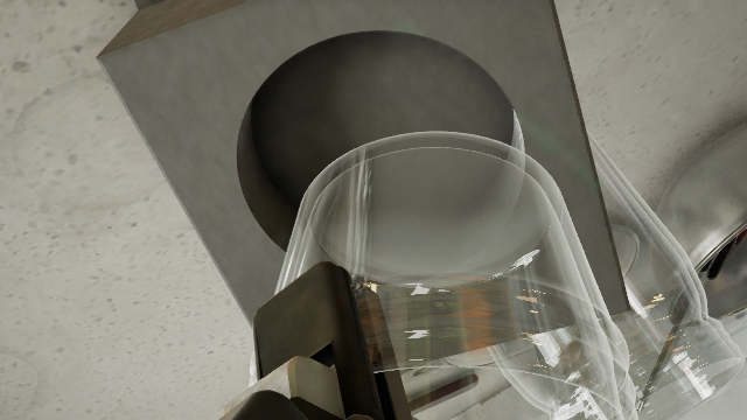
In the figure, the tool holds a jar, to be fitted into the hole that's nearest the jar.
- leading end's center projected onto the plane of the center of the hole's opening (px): [427, 185]

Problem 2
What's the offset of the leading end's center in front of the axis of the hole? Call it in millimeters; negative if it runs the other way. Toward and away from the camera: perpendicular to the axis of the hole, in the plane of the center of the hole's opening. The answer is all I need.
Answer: -5.2
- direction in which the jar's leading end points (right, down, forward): [0.00, -0.79, 0.61]
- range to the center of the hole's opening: 21.7 cm
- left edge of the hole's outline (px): [237, 171]
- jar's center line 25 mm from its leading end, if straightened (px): [432, 270]

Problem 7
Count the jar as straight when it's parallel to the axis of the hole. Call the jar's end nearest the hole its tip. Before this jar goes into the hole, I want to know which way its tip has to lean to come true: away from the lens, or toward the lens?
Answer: Away from the lens

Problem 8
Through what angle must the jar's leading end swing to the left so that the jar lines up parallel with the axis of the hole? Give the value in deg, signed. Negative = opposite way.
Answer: -1
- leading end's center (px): [429, 213]
